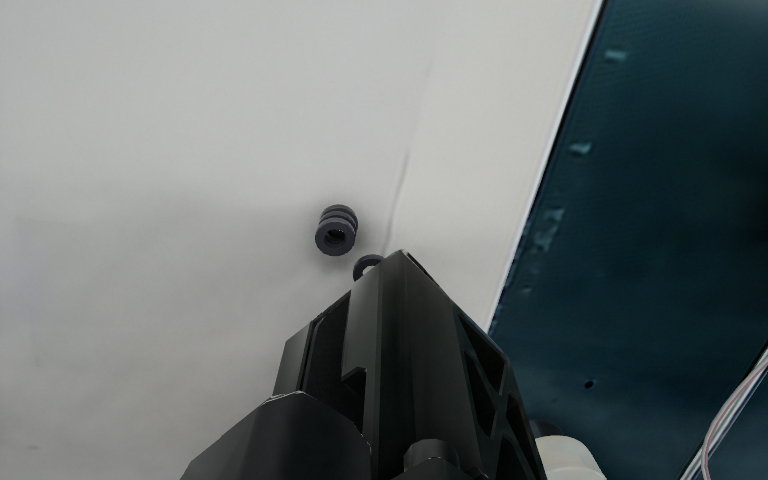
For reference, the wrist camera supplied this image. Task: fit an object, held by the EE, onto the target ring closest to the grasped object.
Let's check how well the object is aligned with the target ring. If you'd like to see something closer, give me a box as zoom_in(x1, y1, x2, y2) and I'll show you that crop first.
zoom_in(280, 170, 450, 340)
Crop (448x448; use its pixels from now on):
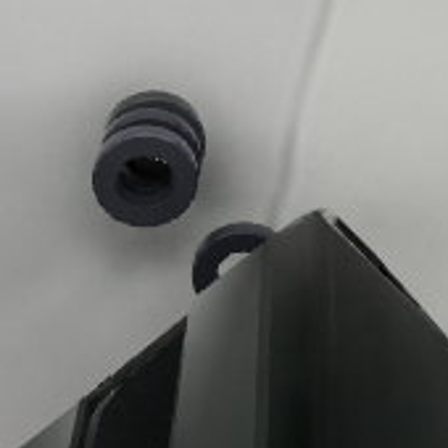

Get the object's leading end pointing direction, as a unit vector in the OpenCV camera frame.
[0.00, -0.43, 0.90]

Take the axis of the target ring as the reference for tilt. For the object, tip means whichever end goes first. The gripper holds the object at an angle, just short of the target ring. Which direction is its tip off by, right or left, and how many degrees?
Right, 5 degrees

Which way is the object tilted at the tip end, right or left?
Right

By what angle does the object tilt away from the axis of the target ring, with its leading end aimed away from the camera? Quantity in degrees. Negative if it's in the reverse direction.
+1

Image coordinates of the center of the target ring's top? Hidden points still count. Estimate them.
[145, 182]

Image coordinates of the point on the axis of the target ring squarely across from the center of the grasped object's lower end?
[145, 193]

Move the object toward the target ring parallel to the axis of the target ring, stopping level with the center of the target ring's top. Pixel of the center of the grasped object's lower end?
[242, 255]

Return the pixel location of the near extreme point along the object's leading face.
[241, 220]

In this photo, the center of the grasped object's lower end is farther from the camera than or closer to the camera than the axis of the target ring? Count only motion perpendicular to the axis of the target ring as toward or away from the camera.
farther

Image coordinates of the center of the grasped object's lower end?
[244, 266]

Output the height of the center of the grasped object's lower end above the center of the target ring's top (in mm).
2 mm

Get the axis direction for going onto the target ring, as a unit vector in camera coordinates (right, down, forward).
[-0.10, -0.45, 0.89]

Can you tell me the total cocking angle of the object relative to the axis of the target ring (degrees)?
6 degrees

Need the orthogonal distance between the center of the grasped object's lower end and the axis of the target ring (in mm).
12 mm
